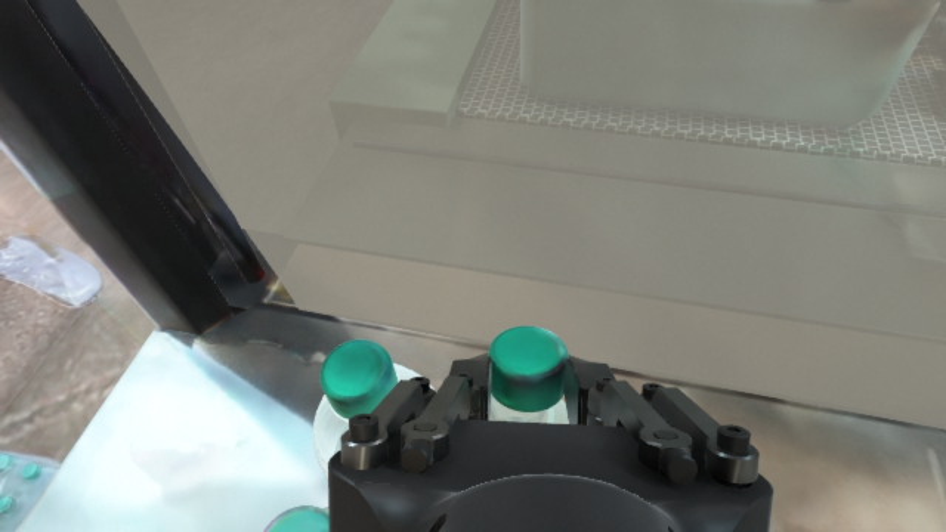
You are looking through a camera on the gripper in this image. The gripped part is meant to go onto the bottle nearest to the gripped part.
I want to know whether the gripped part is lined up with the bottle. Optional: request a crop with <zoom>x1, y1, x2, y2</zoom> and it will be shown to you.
<zoom>450, 320, 600, 470</zoom>
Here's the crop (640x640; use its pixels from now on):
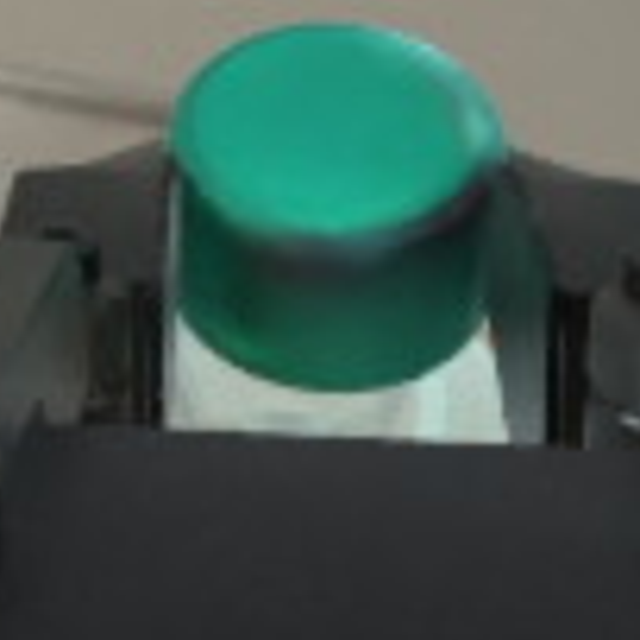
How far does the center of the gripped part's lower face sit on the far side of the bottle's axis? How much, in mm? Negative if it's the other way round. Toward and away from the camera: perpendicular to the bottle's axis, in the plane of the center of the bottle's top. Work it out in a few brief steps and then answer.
Lower end at [327, 265], bottle at [284, 315]
Gap along the axis ≈ 6.1 mm
Pushed straight on, it lands at [326, 296]
Its miss has a component of 20.5 px further from the camera
Scale that way ≈ 9.69 px/mm
Offset = 20.5 / 9.69 = 2.1 mm
=> 2.1
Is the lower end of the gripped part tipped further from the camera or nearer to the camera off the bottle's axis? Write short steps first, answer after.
If it were straight, the gripped part would be seen about 28° from end-on
It's seen about 43° from end-on
Its upper end leans 43 - 28 = 15° further from the camera, so its lower end points nearer to the camera
=> Nearer
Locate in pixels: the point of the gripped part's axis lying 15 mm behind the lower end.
[335, 147]
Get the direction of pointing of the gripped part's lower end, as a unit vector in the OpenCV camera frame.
[0.01, 0.81, 0.58]
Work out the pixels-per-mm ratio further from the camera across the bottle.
9.7
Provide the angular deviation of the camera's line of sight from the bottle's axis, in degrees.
27°
